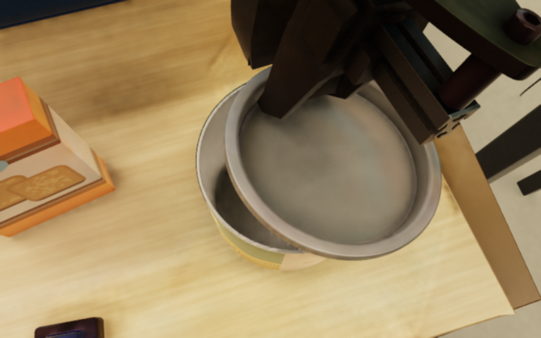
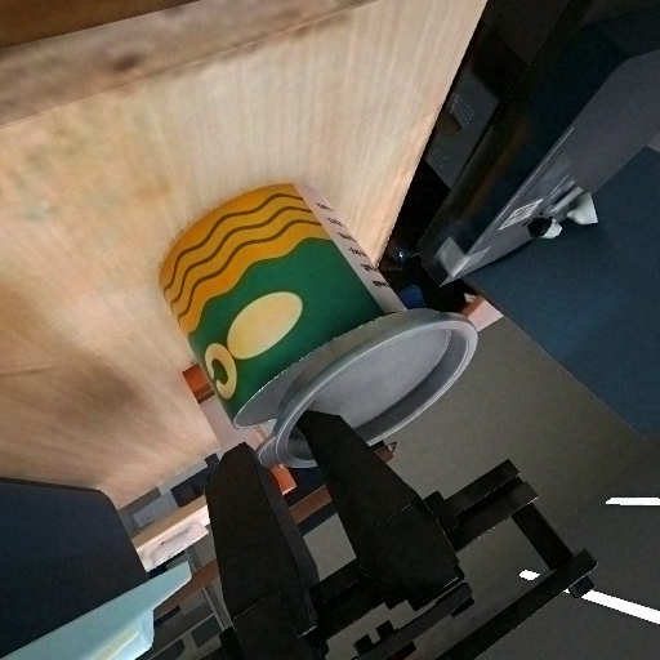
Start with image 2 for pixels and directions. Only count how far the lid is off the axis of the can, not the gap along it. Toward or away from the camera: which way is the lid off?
Toward the camera
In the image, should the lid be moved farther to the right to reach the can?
No
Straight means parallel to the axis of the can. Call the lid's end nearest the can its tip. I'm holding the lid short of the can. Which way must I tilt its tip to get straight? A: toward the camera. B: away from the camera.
A
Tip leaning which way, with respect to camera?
Away from the camera.
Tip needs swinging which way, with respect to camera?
Toward the camera.
